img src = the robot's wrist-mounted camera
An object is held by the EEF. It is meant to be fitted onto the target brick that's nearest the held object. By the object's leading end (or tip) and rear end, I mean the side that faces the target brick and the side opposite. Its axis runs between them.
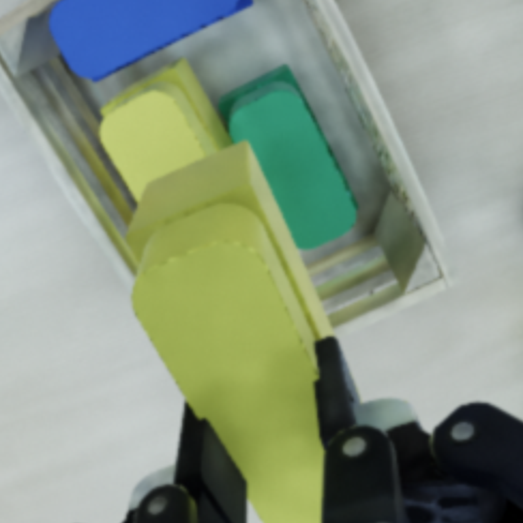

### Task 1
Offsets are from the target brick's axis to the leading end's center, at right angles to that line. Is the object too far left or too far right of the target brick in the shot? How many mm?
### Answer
Left, 14.8 mm
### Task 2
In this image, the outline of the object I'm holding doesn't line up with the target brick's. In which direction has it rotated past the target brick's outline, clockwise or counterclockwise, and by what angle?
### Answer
Clockwise, 3.6°.
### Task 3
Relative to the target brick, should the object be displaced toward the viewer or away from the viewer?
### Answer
Toward the viewer
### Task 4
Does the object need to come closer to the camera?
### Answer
Yes.
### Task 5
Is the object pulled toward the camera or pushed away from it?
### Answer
pushed
